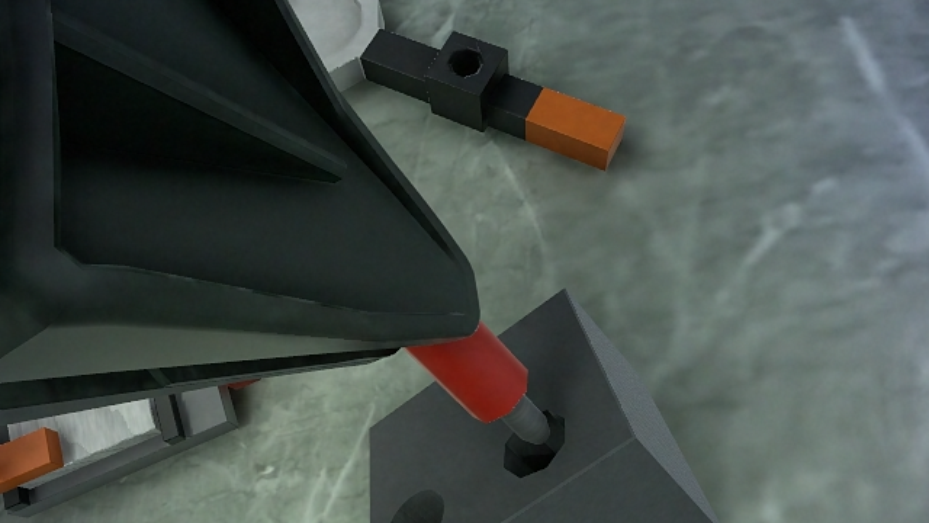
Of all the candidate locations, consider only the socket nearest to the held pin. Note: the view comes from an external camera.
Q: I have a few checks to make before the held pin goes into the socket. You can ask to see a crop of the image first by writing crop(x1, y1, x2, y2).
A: crop(400, 300, 610, 510)
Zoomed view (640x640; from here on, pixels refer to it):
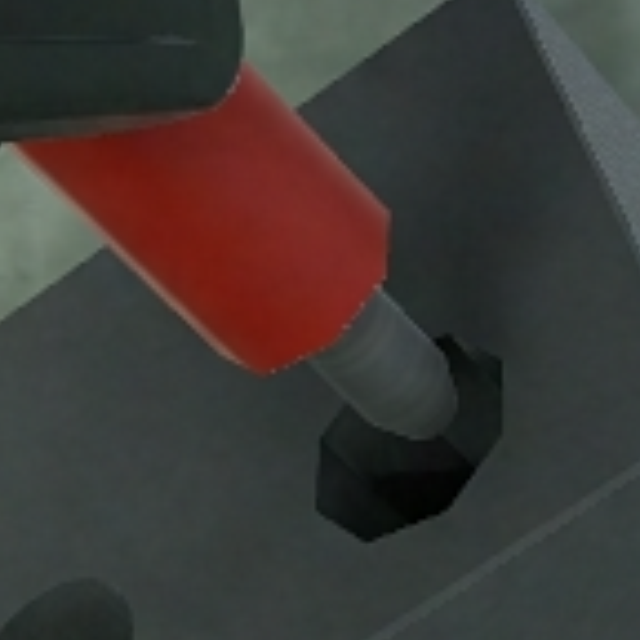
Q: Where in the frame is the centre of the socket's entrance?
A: (408, 435)
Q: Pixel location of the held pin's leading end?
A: (434, 416)
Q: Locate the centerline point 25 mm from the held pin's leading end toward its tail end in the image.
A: (179, 156)
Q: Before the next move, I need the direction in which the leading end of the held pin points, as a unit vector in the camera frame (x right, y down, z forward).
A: [0.62, 0.68, 0.40]
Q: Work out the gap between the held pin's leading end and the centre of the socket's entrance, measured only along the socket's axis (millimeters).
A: 2.0 mm
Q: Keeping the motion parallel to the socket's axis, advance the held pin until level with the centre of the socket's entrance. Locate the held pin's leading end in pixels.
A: (453, 435)
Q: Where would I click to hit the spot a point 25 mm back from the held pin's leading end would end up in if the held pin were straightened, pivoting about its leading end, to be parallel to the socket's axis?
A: (180, 162)
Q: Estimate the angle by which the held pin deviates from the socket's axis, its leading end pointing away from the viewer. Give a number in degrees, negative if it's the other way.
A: -1
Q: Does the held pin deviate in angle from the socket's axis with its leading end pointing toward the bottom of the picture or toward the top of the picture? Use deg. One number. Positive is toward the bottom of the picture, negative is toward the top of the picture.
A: 0
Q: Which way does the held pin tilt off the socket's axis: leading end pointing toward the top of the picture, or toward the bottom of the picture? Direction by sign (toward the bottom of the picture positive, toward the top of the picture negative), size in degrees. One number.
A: 0
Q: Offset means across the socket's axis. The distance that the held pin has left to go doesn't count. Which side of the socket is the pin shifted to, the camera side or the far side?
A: The camera side, 3.1 mm.
